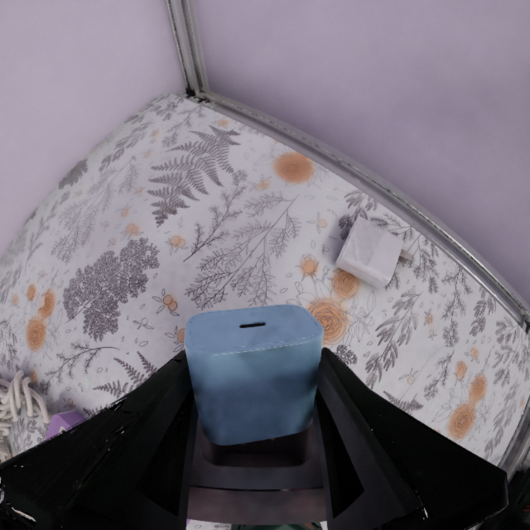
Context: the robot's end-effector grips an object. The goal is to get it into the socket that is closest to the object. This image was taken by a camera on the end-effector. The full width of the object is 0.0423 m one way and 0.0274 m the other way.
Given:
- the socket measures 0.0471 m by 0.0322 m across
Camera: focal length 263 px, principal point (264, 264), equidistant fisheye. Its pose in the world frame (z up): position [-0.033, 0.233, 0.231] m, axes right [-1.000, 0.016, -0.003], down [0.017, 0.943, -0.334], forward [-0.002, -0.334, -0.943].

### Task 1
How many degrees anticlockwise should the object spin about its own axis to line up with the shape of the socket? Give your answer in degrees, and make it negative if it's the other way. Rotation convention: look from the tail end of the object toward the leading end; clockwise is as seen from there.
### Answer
-14

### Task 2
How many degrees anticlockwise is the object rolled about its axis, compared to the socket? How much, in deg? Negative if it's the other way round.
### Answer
14

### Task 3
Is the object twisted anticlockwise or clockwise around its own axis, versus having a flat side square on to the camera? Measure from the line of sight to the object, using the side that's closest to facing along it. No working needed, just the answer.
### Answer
Anticlockwise
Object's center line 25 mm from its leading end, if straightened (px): (254, 395)

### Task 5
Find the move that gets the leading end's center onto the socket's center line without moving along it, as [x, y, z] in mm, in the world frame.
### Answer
[0.1, 0.0, 0.0]
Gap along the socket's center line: 0.6 mm

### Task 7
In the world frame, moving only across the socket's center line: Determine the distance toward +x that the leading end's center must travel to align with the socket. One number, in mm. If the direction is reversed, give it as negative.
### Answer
0.1

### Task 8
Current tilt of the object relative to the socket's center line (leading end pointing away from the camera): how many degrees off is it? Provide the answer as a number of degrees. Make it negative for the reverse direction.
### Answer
6

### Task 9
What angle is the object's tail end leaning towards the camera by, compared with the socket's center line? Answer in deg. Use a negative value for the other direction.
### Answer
6
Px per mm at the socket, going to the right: 2.3
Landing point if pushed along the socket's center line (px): (257, 439)

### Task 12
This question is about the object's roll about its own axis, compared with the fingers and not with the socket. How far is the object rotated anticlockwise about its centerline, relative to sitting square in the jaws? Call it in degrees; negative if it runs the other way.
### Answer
13
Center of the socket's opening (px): (256, 439)
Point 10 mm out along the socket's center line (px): (255, 423)
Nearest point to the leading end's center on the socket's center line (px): (256, 438)

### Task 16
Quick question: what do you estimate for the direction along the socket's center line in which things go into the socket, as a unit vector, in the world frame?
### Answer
[0.00, 0.87, -0.48]
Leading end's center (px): (256, 438)
